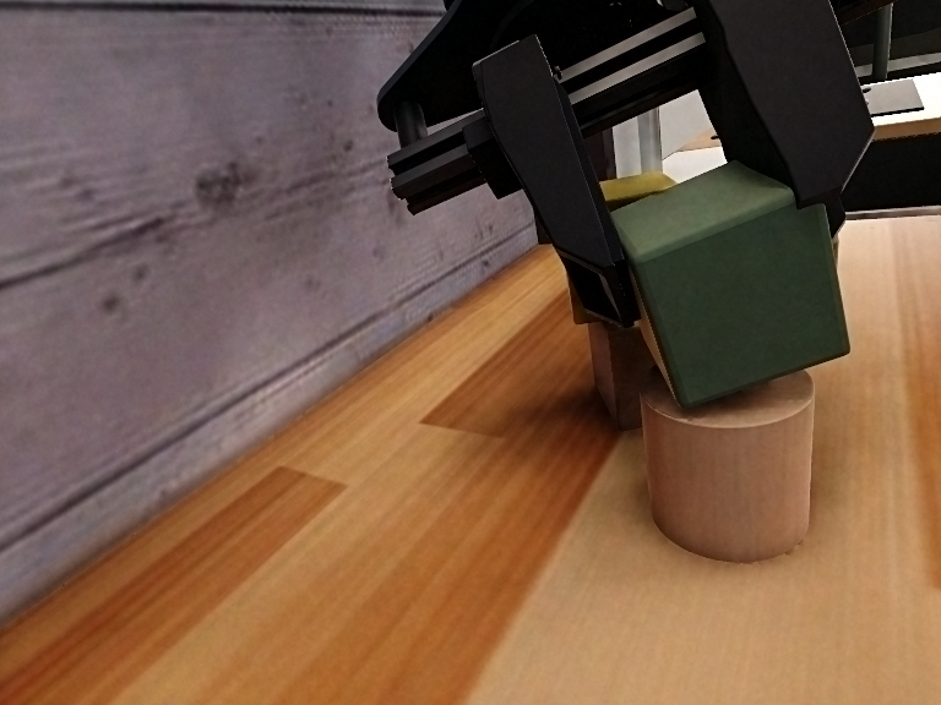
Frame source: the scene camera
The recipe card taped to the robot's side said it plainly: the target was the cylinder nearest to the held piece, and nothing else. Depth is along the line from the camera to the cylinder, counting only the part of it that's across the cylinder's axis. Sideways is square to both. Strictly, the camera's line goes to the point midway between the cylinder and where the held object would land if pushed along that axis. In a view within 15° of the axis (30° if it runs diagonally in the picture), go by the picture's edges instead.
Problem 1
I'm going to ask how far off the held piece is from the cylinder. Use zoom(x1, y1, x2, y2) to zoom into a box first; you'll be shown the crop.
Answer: zoom(531, 120, 941, 530)
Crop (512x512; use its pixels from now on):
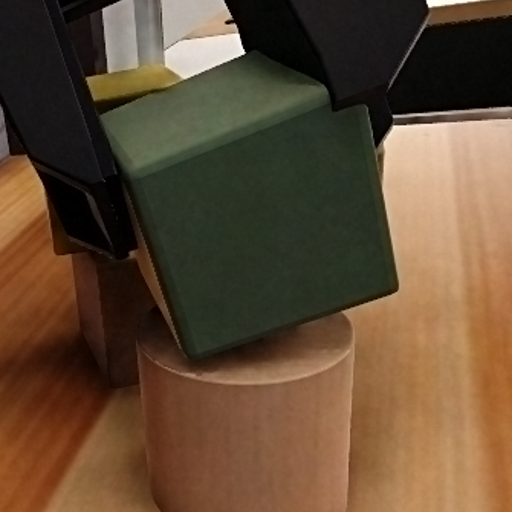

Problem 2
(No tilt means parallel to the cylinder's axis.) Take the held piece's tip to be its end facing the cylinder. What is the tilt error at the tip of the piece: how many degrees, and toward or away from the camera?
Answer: 5° away from the camera

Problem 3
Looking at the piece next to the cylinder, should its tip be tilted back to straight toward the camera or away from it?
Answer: Its tip should be tilted back toward the camera.
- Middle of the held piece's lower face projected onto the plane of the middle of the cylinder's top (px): (253, 314)
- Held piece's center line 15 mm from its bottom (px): (226, 188)
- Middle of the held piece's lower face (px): (252, 281)

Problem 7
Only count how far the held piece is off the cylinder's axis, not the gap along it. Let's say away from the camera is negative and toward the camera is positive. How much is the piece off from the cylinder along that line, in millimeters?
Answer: -4 mm

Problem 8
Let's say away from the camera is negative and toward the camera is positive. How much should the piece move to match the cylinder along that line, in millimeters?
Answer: +4 mm

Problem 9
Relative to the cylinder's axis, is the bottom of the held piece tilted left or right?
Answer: Right

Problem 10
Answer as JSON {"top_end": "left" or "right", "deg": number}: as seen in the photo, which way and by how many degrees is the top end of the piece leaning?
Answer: {"top_end": "left", "deg": 12}

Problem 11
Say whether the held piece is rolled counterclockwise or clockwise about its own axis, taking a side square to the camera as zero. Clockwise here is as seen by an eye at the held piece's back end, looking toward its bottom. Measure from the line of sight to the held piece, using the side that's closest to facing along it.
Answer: Counterclockwise
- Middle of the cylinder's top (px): (239, 327)
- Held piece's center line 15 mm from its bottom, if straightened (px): (251, 181)
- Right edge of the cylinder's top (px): (356, 327)
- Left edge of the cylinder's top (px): (135, 327)
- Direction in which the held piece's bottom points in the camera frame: [0.41, 0.83, 0.38]
